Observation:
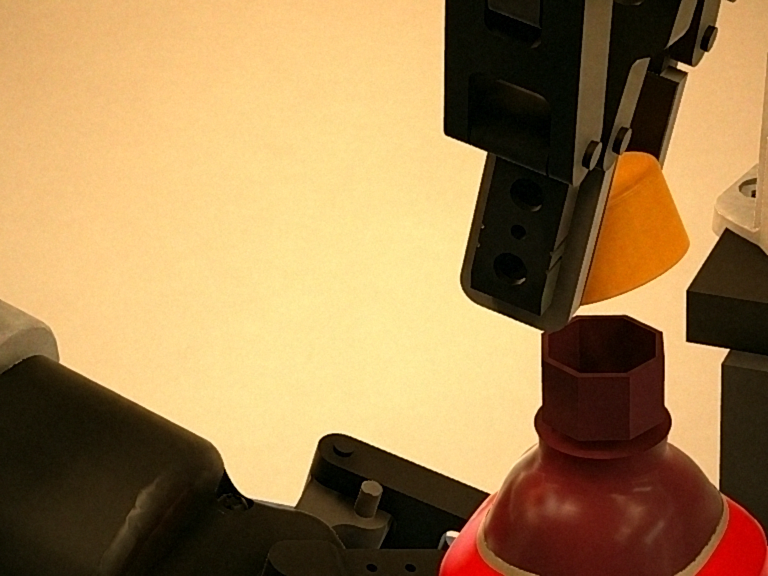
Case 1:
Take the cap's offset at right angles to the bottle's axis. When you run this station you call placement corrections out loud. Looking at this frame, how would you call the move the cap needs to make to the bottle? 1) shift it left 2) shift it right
1

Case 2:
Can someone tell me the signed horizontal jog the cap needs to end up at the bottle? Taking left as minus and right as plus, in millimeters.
-2.2 mm

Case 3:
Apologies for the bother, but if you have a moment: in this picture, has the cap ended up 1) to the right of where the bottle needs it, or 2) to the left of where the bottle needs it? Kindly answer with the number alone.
1

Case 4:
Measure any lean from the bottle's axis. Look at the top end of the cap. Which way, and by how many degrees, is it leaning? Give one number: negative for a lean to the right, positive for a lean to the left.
+20°

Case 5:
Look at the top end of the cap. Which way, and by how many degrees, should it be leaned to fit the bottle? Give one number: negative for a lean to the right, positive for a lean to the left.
-20°

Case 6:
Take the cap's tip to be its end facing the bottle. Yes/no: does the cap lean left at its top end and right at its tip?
yes

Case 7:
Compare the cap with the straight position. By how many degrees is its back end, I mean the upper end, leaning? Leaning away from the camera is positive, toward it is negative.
+9°

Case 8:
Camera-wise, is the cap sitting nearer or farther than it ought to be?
nearer

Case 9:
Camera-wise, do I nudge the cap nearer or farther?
farther
